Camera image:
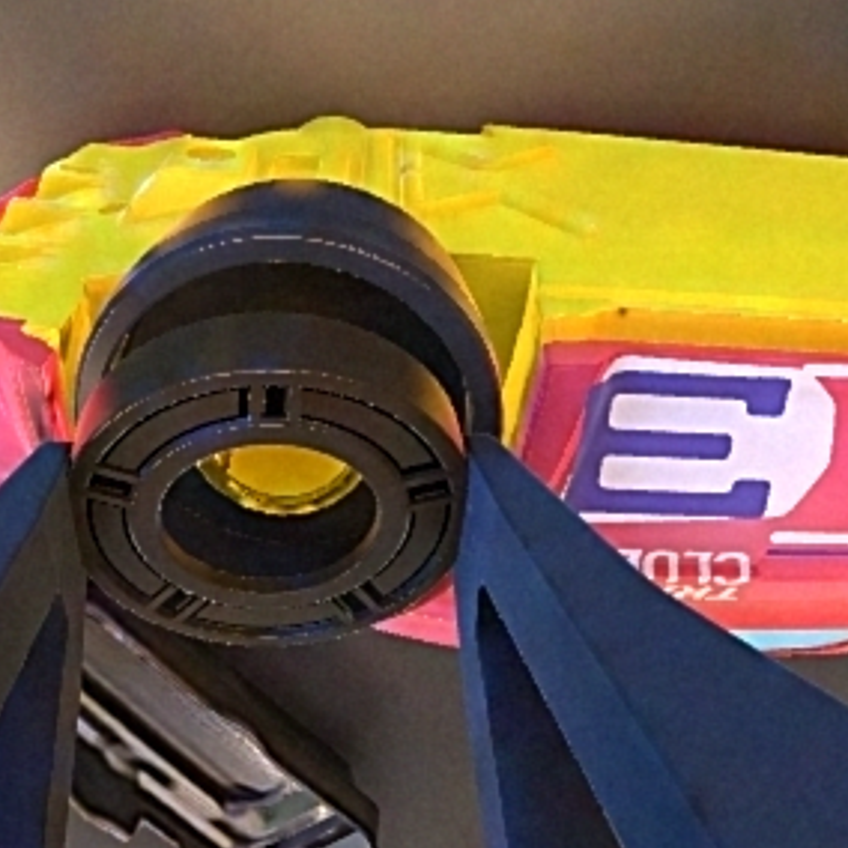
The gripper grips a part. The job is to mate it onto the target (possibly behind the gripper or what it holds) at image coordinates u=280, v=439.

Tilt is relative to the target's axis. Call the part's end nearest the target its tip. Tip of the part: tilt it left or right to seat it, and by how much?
Right by 9°

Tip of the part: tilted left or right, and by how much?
Left by 9°

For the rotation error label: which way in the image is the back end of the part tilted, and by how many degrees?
Right, 9°

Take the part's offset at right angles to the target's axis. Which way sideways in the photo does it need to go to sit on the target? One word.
right

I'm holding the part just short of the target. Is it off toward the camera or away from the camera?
It's off toward the camera.

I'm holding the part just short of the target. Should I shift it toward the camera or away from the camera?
I should shift it away from the camera.

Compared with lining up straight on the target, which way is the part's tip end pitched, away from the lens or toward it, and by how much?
Toward the lens, 12°

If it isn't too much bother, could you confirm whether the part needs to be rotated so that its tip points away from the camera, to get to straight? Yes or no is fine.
Yes

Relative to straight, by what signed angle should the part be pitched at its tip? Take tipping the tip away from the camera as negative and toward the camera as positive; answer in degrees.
-12°
